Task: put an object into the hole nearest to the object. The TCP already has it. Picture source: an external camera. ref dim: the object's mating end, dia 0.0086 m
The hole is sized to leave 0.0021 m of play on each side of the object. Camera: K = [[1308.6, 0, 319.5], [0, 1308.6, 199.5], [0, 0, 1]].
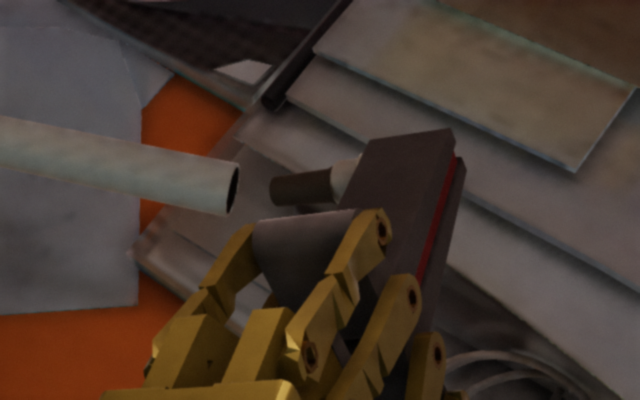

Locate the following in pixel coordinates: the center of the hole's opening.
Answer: [232, 190]
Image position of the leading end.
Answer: [274, 191]
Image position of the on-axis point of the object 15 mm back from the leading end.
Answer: [325, 186]
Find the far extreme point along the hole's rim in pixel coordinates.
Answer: [237, 191]
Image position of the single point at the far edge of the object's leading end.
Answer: [281, 191]
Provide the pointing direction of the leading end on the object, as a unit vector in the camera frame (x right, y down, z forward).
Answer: [-0.91, 0.10, 0.39]
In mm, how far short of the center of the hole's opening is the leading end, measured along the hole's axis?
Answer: 12 mm
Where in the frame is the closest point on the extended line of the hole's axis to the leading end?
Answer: [274, 199]
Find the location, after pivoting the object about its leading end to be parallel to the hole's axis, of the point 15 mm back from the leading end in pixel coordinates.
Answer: [328, 203]
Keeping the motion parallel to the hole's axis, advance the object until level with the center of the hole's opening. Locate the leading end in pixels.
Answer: [233, 183]
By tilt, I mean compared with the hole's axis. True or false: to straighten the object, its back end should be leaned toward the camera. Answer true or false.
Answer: false
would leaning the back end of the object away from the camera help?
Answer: yes
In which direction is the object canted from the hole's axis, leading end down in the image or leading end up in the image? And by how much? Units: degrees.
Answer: 16° down
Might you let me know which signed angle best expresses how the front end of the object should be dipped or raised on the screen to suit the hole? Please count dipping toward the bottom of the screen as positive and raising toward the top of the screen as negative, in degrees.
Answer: -16°
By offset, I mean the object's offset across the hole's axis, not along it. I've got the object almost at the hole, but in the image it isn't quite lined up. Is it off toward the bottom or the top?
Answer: top
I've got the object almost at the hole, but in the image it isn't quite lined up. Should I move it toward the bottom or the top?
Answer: bottom
